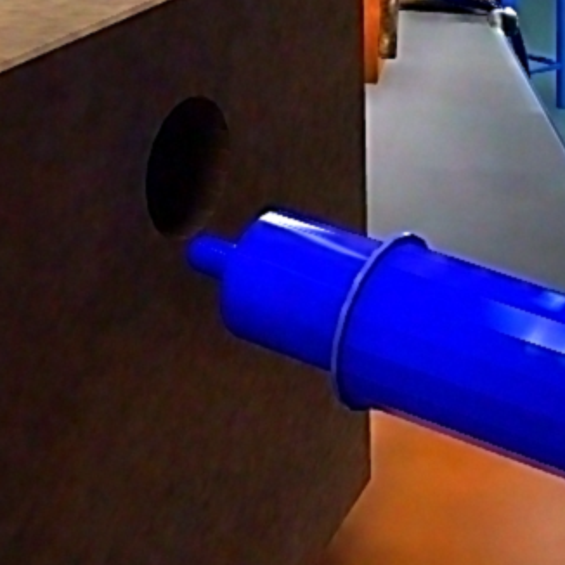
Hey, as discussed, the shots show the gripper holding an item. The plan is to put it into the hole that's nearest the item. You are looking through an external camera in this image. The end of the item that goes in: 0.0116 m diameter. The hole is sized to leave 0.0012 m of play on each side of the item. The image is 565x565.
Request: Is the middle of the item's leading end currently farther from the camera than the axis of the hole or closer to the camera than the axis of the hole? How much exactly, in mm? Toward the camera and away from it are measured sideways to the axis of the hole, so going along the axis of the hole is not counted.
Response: closer, 5 mm

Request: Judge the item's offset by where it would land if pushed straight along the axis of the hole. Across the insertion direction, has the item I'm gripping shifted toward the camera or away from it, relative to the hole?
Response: It has shifted toward the camera.
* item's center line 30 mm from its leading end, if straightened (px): [508, 315]

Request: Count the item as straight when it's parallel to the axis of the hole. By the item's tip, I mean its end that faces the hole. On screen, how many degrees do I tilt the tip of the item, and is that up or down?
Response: 6°, down

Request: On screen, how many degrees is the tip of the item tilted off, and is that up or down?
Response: 6°, up
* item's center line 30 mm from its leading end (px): [487, 351]
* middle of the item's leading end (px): [191, 249]
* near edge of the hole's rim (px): [148, 157]
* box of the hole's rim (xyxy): [145, 95, 230, 241]
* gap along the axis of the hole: 5 mm
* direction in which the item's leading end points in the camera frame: [-0.90, -0.25, 0.34]
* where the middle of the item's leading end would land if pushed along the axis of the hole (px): [144, 239]
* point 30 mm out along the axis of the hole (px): [486, 225]

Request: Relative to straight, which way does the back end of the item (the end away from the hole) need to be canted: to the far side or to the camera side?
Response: Far side

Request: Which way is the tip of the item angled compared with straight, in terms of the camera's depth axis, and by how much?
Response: Away from the camera, 6°
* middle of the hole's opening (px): [190, 168]
